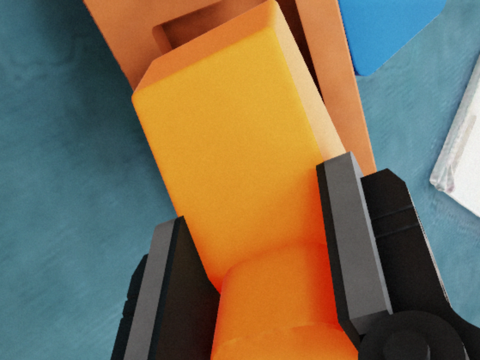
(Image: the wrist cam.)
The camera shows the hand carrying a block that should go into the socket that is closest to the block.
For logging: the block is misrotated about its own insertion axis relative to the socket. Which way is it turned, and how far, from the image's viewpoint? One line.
counterclockwise 7.9 degrees
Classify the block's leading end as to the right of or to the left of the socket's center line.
Right
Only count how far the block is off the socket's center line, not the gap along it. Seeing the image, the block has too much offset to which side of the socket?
The right
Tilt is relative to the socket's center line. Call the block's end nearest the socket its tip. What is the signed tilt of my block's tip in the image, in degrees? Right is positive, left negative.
4.3°
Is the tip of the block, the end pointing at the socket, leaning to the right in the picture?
Yes
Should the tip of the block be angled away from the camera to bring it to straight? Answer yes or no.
no
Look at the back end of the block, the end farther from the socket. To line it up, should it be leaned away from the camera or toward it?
Away
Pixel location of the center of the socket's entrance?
[261, 118]
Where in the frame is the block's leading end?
[271, 144]
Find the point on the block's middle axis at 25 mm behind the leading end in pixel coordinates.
[266, 204]
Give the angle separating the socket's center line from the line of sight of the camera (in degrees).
31.3°
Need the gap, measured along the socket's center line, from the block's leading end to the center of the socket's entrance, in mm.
13 mm
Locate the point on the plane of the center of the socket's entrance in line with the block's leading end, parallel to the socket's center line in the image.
[269, 117]
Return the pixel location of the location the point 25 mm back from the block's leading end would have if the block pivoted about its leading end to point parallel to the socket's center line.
[275, 210]
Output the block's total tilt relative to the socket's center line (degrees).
5.7°
